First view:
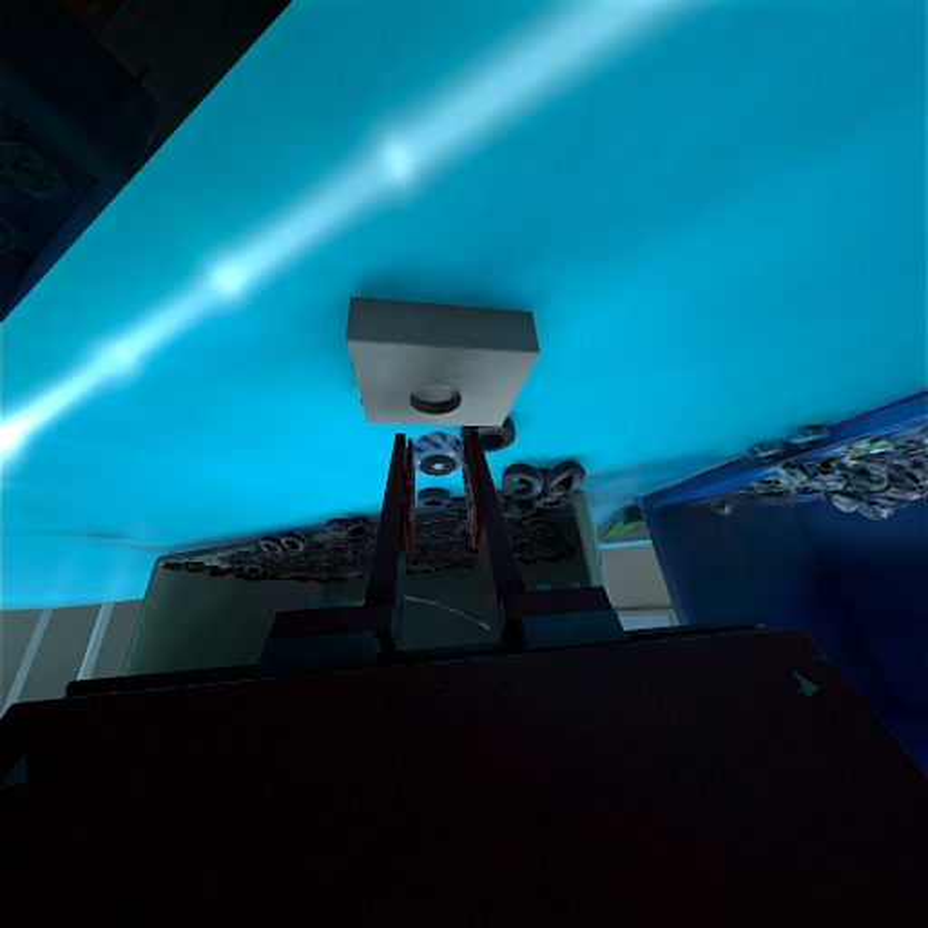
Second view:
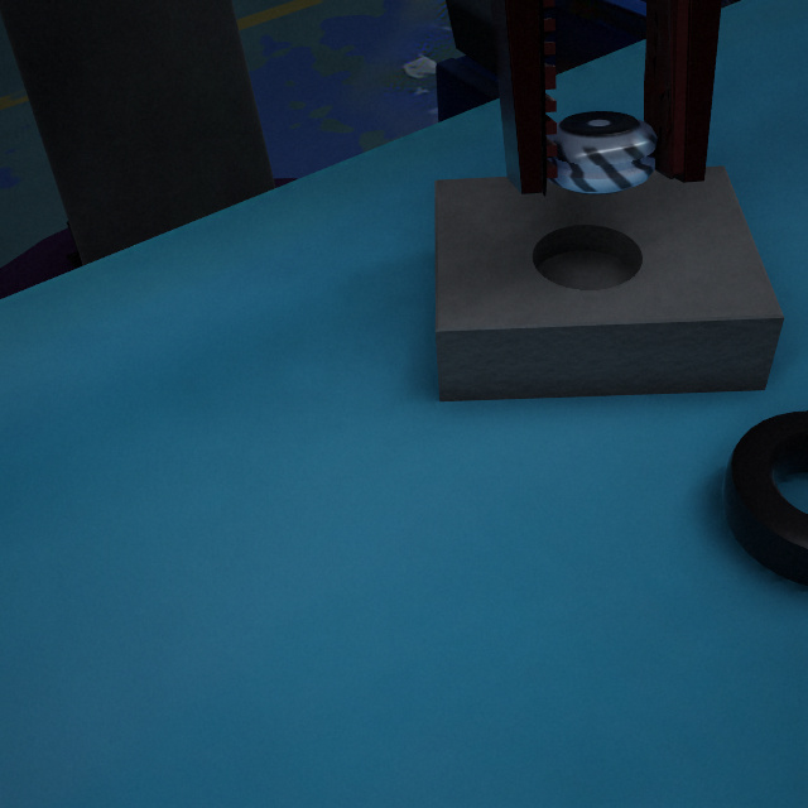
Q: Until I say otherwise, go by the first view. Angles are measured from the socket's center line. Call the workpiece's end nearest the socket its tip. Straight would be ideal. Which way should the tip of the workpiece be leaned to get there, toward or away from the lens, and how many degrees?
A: Toward the lens, 11.8°
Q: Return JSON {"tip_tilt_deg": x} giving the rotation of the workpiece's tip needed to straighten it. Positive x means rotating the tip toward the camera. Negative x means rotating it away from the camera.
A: {"tip_tilt_deg": 11.8}
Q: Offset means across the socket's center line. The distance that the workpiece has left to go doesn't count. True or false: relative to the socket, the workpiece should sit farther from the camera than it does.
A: False
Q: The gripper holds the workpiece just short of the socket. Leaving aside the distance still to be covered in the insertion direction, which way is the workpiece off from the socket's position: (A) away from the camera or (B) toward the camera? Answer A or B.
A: A
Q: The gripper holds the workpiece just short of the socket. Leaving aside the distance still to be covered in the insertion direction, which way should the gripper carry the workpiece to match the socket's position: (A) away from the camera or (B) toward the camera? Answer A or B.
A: B
